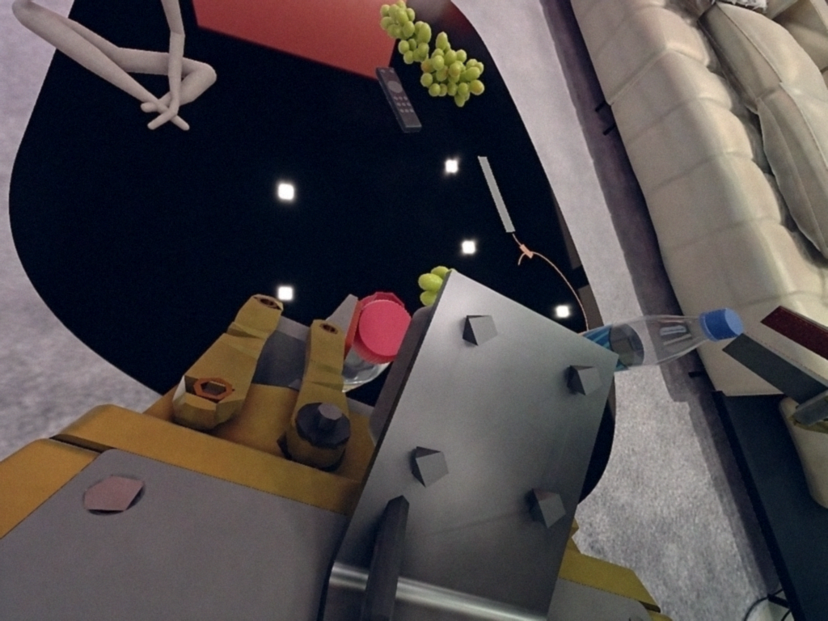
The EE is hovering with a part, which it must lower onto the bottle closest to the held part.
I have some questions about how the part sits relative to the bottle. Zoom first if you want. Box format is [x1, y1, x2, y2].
[310, 270, 470, 430]
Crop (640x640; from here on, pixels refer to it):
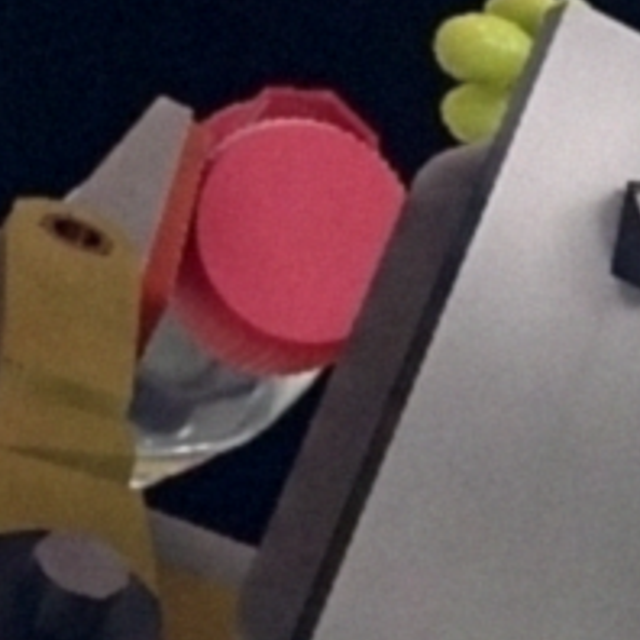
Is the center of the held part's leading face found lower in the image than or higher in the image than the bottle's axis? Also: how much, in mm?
16.9 mm lower
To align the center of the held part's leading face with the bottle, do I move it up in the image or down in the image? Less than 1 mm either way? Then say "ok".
Up
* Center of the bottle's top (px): (303, 165)
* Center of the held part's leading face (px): (275, 260)
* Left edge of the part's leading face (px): (158, 250)
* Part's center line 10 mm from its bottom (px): (295, 242)
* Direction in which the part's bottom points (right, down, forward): [-0.36, 0.30, 0.88]
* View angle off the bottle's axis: 24.2 degrees
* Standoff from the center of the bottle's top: 9.0 mm
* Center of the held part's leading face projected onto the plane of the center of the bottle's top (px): (258, 276)
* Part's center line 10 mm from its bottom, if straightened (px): (295, 241)
